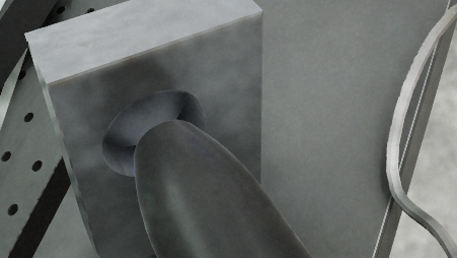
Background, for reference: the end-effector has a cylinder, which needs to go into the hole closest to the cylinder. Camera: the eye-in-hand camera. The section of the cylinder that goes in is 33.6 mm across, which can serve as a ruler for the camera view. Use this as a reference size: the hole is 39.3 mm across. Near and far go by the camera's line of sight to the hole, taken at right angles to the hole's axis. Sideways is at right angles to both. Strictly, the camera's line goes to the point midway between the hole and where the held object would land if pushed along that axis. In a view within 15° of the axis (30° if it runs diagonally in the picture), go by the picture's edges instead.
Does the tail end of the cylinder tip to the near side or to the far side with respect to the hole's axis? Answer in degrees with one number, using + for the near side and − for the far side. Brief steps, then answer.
Leading end at (165,145)
50 mm back along its center line: (226,252)
If it were straight, that would be at (230,255)
The difference has a component of 4.5 px to the near side
At about 1.71 px/mm, that's 4.5 / 1.71 = 2.6 mm
Its tail end leans asin(2.6 / 50) = 3° that way, so its leading end points to the far side
So: 3
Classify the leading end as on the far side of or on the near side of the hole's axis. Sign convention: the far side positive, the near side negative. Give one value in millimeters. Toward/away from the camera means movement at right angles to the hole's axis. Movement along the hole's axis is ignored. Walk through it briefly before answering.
Leading end at (165,145), hole at (155,135)
Gap along the axis ≈ 0.9 mm
Pushed straight in, it lands at (164,143)
Its miss has a component of 12.4 px to the far side
Scale that way ≈ 1.87 px/mm
Offset = 12.4 / 1.87 = 6.6 mm
So: 6.6
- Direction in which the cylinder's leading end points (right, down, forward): [-0.38, -0.55, 0.75]
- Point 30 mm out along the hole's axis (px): (191,196)
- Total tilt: 3°
